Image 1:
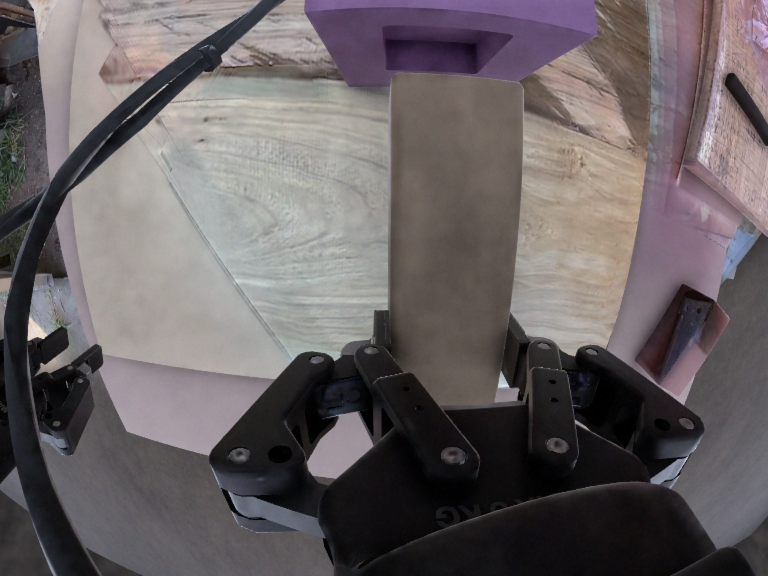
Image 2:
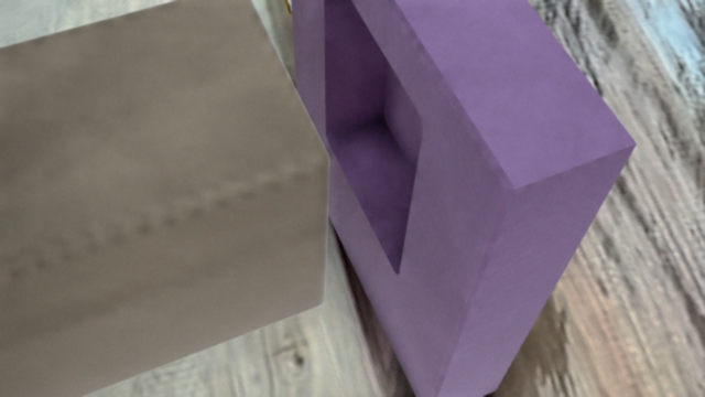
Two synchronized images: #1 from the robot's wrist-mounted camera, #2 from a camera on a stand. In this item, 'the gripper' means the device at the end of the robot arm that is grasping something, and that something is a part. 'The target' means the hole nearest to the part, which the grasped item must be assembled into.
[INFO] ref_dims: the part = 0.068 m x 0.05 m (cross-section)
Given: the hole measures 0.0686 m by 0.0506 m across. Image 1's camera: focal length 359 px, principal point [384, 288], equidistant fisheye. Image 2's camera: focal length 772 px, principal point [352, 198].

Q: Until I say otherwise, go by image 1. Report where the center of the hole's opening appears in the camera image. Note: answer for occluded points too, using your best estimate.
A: [439, 53]
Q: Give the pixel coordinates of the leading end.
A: [445, 92]
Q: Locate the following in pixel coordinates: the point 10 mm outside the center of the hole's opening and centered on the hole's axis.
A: [439, 73]
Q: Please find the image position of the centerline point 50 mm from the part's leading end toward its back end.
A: [443, 199]
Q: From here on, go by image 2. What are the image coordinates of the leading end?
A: [290, 157]
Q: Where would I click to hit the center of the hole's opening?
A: [364, 131]
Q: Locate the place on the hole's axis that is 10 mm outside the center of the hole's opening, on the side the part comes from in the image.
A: [326, 144]
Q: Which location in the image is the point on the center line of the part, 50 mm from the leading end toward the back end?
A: [76, 227]
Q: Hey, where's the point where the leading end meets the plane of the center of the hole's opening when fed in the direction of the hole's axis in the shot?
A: [368, 130]
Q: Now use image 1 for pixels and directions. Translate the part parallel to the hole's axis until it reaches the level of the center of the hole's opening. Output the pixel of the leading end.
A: [444, 51]
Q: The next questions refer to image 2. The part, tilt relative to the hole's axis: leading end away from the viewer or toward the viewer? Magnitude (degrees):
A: 0 deg
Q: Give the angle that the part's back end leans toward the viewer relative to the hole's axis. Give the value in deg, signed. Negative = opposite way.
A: 0
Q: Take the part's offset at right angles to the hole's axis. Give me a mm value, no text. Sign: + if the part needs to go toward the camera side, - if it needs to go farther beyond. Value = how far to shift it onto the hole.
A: -3.8
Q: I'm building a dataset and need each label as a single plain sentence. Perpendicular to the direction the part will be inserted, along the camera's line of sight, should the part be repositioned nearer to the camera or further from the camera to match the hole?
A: It should be repositioned further from the camera.
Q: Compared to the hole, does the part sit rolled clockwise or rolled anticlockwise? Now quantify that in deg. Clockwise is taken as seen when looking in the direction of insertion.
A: clockwise, 1 deg
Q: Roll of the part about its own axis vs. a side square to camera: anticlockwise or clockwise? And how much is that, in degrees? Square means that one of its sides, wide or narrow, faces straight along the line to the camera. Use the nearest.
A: anticlockwise, 32 deg
